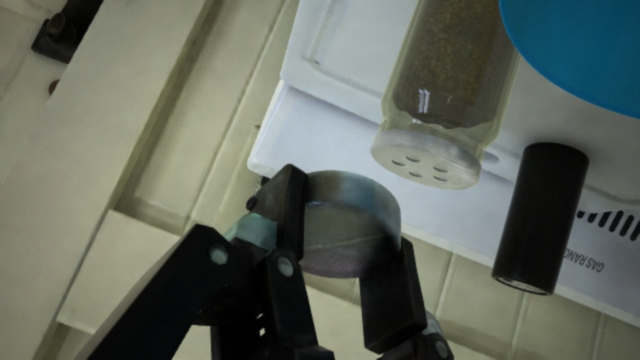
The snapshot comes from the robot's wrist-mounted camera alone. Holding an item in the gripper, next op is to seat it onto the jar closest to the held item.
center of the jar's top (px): (421, 169)
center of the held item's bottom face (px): (336, 212)
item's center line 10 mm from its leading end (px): (334, 235)
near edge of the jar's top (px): (431, 151)
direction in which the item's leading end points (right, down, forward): [0.11, -0.74, 0.66]
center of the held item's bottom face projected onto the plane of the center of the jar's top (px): (358, 152)
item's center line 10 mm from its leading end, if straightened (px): (327, 238)
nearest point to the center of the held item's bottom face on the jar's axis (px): (400, 232)
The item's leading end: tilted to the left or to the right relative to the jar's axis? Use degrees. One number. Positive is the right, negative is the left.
-13
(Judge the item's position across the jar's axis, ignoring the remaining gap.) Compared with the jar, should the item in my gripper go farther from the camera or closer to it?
It should go closer to the camera.
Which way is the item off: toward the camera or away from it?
Away from the camera, 5.0 mm.
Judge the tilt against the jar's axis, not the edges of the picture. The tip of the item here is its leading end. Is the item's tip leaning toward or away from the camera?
It's leaning away from the camera.
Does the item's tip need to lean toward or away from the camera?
It needs to lean toward the camera.
